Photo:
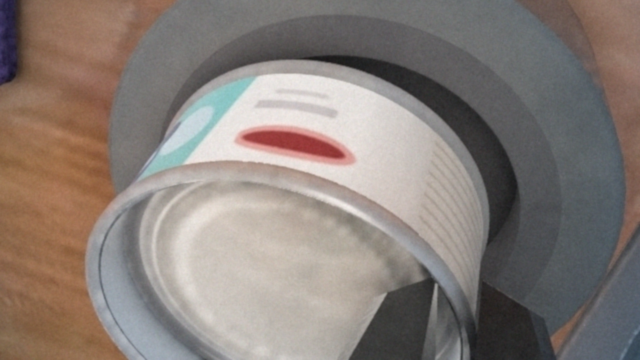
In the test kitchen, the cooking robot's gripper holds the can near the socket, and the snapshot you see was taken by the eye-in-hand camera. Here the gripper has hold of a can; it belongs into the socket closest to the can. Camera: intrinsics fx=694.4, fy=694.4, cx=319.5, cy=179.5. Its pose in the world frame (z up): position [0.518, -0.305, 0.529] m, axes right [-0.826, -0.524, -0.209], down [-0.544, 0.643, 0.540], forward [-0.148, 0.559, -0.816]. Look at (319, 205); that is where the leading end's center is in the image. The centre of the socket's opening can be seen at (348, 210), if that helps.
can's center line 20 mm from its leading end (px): (291, 277)
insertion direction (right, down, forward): [0.21, -0.54, 0.82]
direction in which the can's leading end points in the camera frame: [0.24, -0.61, 0.76]
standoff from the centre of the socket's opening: 3.8 mm
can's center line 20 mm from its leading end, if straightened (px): (295, 270)
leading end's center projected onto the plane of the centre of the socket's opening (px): (323, 195)
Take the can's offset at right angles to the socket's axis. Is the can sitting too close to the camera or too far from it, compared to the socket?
Too close
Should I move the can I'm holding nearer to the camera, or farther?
I should move it farther.
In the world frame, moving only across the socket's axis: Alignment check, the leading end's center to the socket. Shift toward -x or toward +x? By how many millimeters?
-x, 6.0 mm
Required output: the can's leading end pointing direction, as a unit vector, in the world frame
[0.02, -0.10, -1.00]
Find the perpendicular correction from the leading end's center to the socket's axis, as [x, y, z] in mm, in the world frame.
[-6.0, -0.3, 0.0]
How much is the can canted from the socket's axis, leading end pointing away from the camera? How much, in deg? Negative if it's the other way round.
-5
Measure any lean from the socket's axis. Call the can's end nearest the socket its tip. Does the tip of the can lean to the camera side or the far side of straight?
It leans to the camera side, by 5°.
